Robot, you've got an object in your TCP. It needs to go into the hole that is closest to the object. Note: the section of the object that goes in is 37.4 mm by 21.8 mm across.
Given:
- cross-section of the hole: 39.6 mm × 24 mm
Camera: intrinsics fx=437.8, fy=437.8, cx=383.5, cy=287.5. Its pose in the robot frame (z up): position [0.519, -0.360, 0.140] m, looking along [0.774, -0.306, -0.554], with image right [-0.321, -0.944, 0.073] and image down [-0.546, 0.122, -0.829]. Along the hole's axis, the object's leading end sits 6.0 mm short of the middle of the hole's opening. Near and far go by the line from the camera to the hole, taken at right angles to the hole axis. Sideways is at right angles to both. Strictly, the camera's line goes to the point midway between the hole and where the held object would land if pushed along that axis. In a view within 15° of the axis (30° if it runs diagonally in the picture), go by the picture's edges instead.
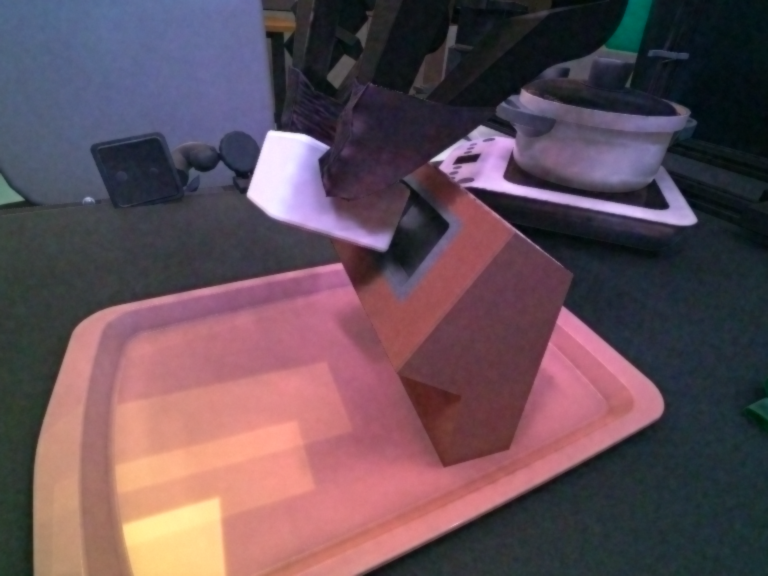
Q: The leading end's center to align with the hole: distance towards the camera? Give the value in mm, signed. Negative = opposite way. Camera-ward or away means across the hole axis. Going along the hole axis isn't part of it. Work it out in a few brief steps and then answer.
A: Leading end at (376, 211), hole at (401, 228)
Gap along the axis ≈ 6.0 mm
Pushed straight in, it lands at (389, 219)
Its miss has a component of 15.0 px further from the camera
Scale that way ≈ 1.56 px/mm
Offset = 15.0 / 1.56 = 9.6 mm
=> 9.6
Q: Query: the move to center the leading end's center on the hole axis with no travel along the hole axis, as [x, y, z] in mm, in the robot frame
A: [-9.5, -0.8, 1.3]
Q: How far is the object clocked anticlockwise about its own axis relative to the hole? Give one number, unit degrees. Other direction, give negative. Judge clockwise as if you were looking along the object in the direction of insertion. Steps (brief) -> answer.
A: Across its leading end, its midline runs from (364, 240) to (387, 182)
Matched to the hole, that would run from (362, 238) to (390, 184)
So it's rolled about 15° anticlockwise
=> 15
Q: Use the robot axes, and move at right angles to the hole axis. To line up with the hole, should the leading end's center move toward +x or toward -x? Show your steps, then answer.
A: Move toward the bottom of the picture ≈ 0.4 mm, along [-0.19, 0.54, -0.82]
Move further from the camera ≈ -9.6 mm, along [0.98, 0.11, -0.16]
x: 0.4 × -0.19 + -9.6 × 0.98 = -9.5 mm
=> -x
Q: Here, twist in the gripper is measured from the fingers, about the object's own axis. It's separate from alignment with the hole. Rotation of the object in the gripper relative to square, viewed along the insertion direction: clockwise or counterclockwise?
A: Counterclockwise
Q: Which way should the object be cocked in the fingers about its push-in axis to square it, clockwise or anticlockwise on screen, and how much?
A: clockwise, 6°
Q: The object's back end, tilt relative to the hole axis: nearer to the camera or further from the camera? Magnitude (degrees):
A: 1° further
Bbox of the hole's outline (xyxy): [363, 176, 451, 289]
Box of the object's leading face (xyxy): [345, 176, 414, 254]
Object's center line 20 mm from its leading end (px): (323, 191)
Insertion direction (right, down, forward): [0.75, 0.36, 0.56]
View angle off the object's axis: 62°
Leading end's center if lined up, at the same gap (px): (388, 220)
